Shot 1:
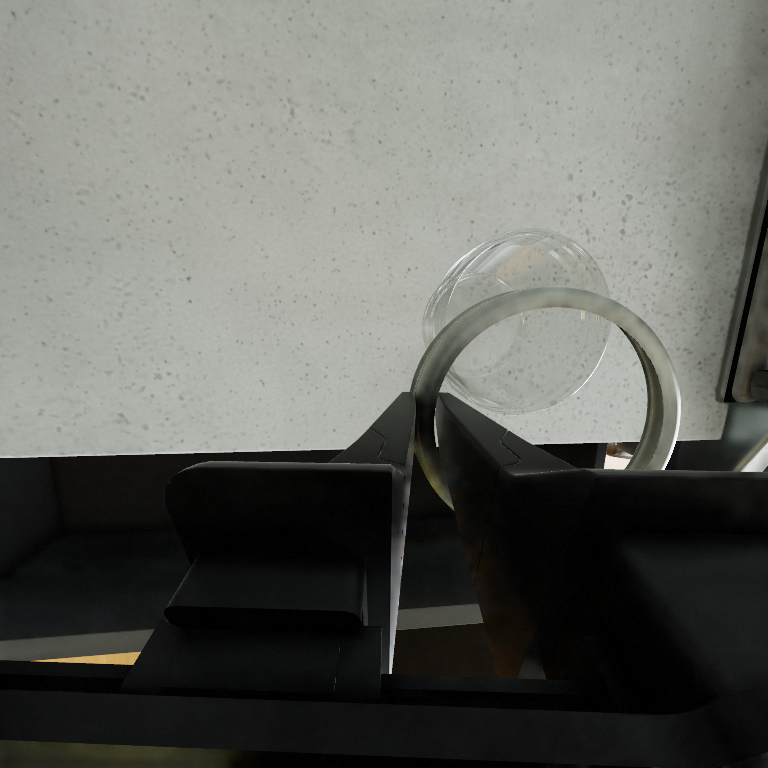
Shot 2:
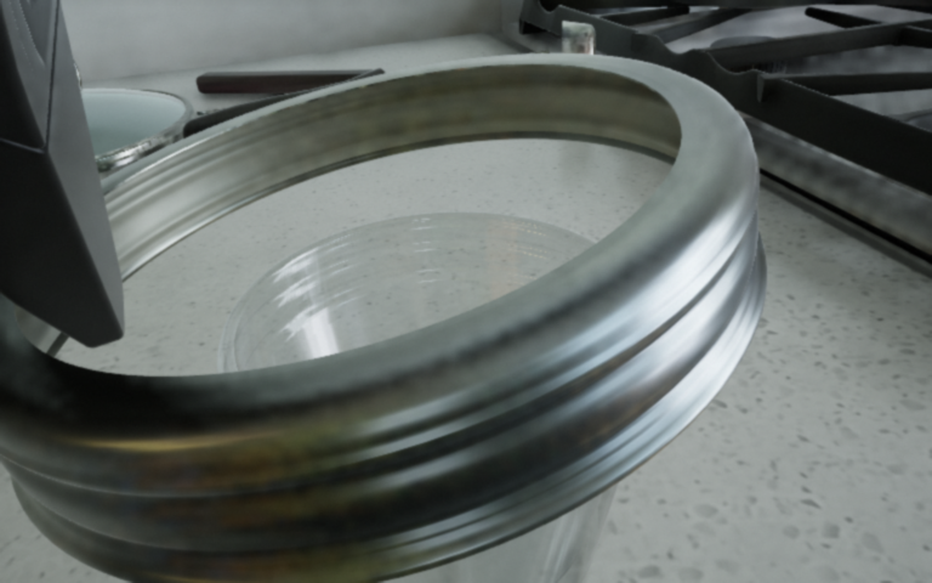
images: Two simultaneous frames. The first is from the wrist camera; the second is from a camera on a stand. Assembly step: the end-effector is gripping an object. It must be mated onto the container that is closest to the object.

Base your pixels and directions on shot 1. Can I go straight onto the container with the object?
No. Tilt the object's rear end 9 degrees further from the camera, pivoting on its leading end. Move the object 33.9 mm toward the top of the picture and 7.5 mm further from the camera. Then push it straight on.
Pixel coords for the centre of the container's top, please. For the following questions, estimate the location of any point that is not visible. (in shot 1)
(529, 326)
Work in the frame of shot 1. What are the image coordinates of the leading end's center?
(527, 412)
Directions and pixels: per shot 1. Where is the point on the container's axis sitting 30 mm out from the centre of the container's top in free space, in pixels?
(578, 326)
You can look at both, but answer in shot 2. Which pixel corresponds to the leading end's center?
(385, 275)
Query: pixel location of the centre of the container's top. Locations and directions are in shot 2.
(437, 301)
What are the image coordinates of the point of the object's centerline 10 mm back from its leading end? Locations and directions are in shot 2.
(363, 206)
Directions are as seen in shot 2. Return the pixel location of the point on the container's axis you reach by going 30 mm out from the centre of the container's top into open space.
(423, 153)
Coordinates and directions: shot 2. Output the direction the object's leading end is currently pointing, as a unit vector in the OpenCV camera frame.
[0.20, 0.82, 0.53]
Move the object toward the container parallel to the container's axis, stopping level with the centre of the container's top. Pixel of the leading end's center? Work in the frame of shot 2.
(406, 427)
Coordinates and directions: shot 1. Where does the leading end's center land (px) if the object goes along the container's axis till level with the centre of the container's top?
(494, 396)
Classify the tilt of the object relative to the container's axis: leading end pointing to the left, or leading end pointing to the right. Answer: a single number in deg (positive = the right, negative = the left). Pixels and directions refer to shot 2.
9
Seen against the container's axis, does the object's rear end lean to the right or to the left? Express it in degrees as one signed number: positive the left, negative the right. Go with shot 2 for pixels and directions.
9
